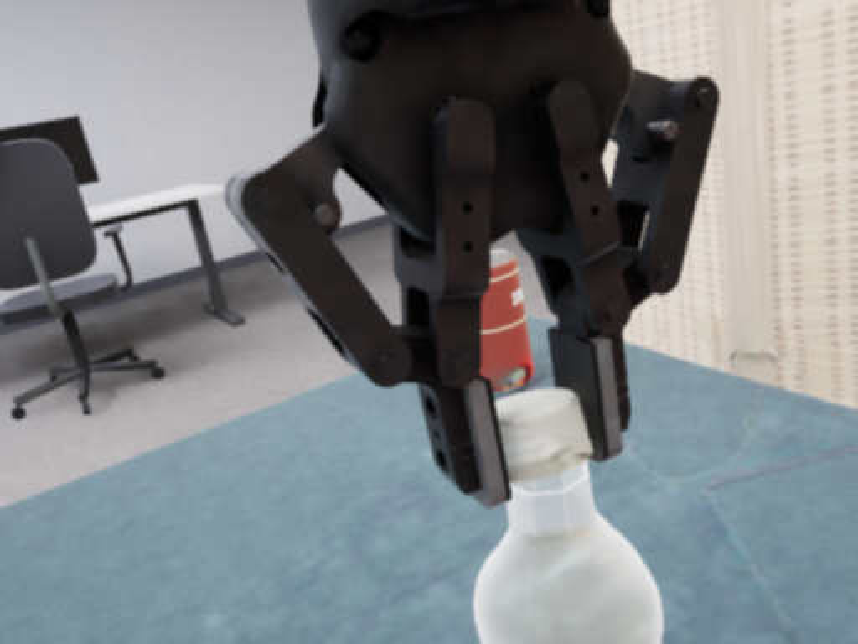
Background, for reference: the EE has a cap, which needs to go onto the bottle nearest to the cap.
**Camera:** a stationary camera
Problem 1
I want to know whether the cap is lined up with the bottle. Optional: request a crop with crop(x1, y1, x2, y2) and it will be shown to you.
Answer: crop(460, 370, 630, 540)
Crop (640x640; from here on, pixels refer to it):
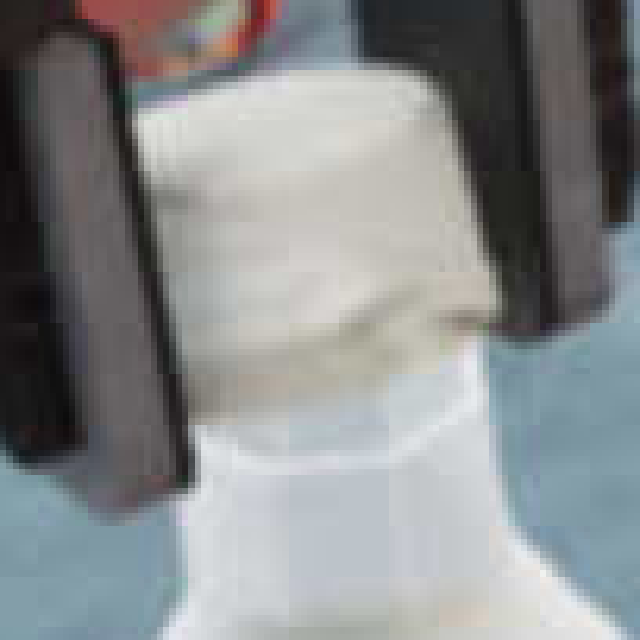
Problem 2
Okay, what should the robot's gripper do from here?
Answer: Swing the cap's top 4 degrees right and 10 degrees to the near side, pivoting on its bottom. Shift the cap 0.0015 m right and 0.0025 m to the near side. Then push it straight on.
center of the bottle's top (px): (322, 384)
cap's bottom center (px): (295, 336)
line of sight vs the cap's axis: 71 degrees
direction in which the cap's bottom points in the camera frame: [0.25, 0.96, 0.12]
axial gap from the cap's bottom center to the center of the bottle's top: 0.0029 m
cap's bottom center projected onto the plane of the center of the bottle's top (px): (300, 370)
